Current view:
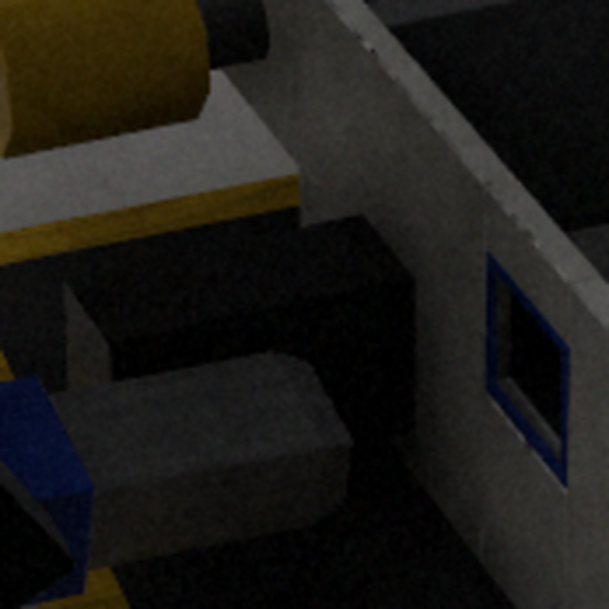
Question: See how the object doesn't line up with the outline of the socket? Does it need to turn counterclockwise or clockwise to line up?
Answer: counterclockwise
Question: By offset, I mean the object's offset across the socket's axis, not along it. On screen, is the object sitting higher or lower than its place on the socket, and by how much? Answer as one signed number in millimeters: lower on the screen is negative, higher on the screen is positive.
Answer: -1.4 mm
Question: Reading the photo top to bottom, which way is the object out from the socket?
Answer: Toward the bottom
